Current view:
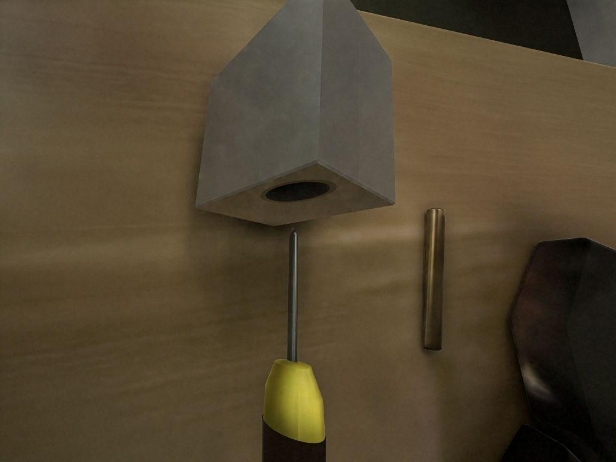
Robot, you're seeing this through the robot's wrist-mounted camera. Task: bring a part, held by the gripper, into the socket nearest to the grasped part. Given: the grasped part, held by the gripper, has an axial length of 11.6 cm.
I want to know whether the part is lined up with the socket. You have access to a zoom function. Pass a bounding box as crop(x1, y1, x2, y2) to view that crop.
crop(150, 92, 520, 462)
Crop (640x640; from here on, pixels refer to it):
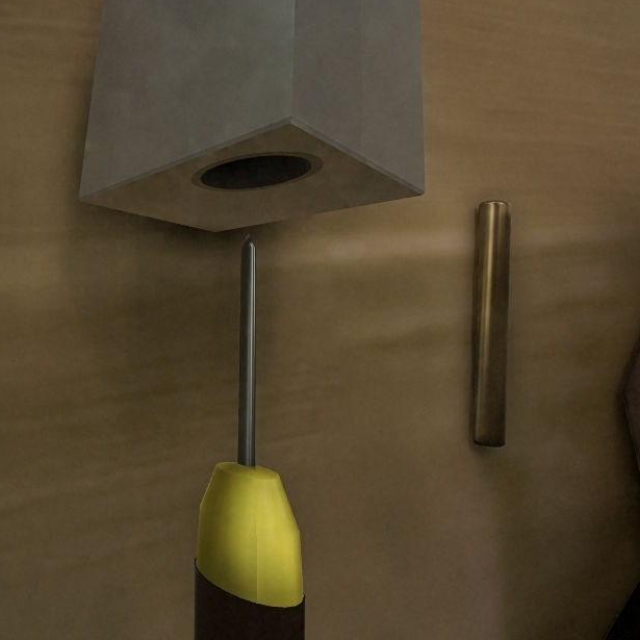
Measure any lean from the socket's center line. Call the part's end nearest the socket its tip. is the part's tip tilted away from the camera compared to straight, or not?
yes
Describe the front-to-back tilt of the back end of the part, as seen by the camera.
Leaning toward the camera
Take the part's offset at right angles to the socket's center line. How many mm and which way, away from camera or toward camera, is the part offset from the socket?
2.3 mm toward the camera.
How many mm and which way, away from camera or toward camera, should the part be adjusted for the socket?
2.3 mm away from the camera.
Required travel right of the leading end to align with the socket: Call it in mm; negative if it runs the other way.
+0.2
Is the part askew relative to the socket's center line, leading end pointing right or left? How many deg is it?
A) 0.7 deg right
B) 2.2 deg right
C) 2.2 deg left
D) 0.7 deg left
C
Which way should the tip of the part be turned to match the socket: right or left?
Right
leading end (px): (248, 232)
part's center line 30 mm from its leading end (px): (245, 496)
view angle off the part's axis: 68.5 deg
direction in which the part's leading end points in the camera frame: [-0.01, -0.94, 0.35]
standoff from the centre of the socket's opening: 8.8 mm
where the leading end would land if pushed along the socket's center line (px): (251, 168)
